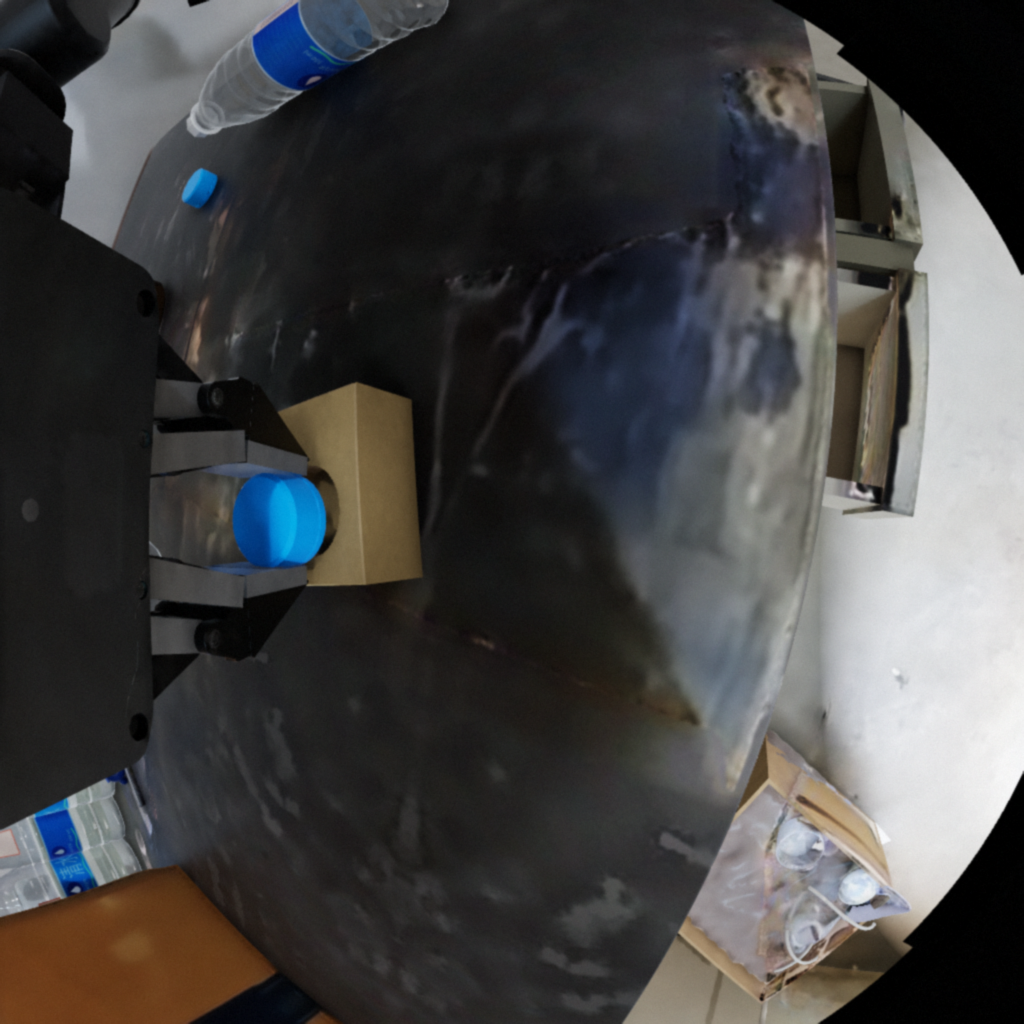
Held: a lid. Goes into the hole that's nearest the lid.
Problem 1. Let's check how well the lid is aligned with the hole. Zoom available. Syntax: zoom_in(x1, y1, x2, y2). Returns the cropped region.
zoom_in(220, 430, 410, 620)
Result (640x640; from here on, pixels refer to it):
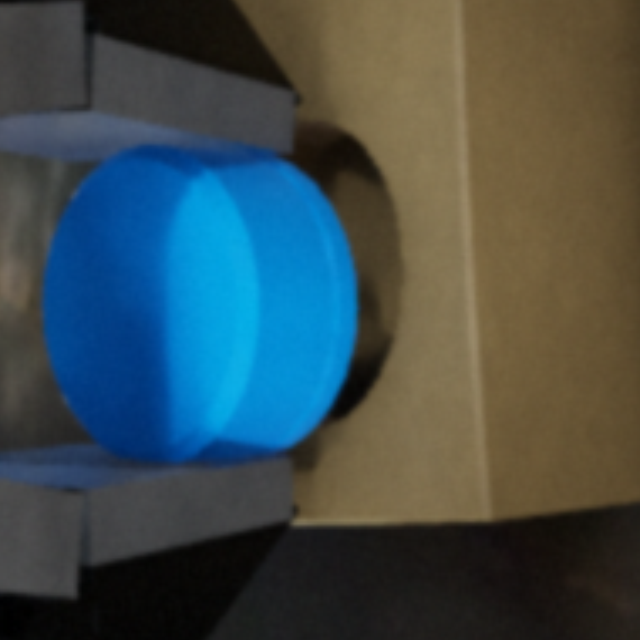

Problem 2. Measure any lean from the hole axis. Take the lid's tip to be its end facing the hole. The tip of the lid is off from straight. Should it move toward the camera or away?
toward

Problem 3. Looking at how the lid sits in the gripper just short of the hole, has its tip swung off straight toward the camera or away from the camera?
Its tip has swung 9° away from the camera.

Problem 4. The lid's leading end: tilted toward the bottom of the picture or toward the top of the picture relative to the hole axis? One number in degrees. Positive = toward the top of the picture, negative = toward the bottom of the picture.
1

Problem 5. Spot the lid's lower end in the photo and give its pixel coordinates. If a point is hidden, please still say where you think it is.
(245, 304)

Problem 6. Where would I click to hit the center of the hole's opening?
(298, 275)

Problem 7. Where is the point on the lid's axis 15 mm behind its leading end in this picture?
(137, 305)

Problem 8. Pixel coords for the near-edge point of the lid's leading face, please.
(360, 307)

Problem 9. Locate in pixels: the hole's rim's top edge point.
(303, 119)

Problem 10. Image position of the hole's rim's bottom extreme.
(296, 431)

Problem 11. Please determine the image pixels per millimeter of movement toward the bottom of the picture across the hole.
9.9

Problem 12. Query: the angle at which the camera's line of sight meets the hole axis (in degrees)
50°

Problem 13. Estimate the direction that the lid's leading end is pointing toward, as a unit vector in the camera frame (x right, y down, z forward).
[0.31, 0.01, 0.95]

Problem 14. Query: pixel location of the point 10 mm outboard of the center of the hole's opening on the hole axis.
(221, 272)

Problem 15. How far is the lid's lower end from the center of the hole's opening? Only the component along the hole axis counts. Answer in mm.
7 mm

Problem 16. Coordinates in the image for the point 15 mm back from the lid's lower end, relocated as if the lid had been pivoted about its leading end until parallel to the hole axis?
(122, 302)

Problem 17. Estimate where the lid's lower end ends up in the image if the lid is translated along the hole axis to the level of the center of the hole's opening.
(297, 305)
